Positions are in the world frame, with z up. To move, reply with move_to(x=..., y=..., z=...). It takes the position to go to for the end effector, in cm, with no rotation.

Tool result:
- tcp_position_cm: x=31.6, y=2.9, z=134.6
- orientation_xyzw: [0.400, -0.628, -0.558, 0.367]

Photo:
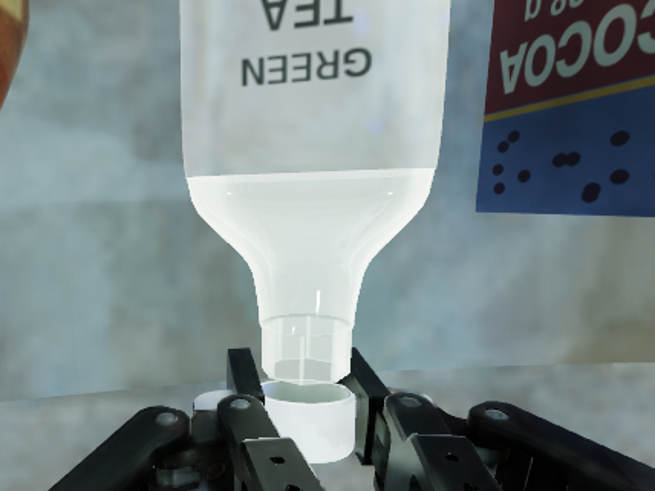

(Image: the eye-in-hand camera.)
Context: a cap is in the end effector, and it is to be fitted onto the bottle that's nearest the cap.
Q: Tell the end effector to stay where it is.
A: move_to(x=31.6, y=2.9, z=134.6)
